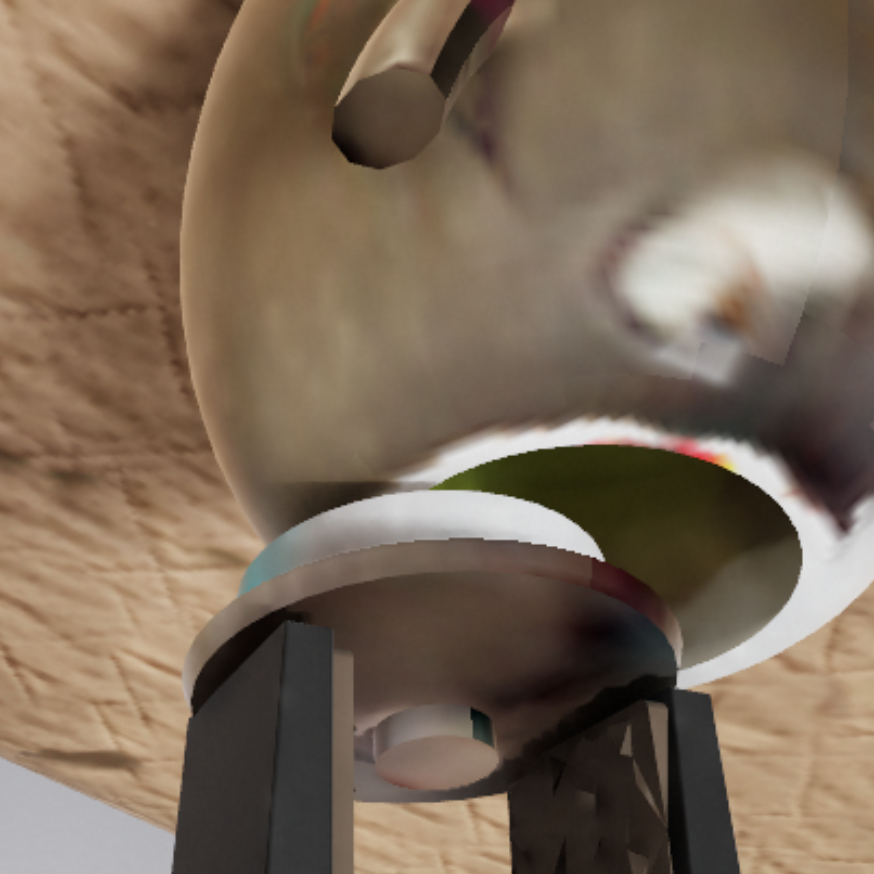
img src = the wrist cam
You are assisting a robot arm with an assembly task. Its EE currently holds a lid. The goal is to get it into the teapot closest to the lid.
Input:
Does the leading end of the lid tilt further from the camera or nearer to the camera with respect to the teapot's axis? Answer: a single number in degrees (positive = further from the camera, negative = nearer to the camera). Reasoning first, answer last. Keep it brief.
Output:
If it were straight, the lid would be seen about 56° from end-on
It's seen about 58° from end-on
Its back end leans 58 - 56 = 2° further from the camera, so its leading end points nearer to the camera
Answer: -2
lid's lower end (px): [419, 599]
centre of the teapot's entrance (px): [581, 578]
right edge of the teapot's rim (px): [801, 575]
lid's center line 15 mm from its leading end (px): [434, 739]
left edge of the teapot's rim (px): [372, 581]
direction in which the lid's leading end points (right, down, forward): [0.00, -0.83, 0.56]
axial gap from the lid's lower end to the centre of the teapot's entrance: 2.5 mm
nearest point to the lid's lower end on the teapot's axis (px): [582, 599]
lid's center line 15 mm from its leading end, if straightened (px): [416, 736]
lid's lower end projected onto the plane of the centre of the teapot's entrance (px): [420, 578]
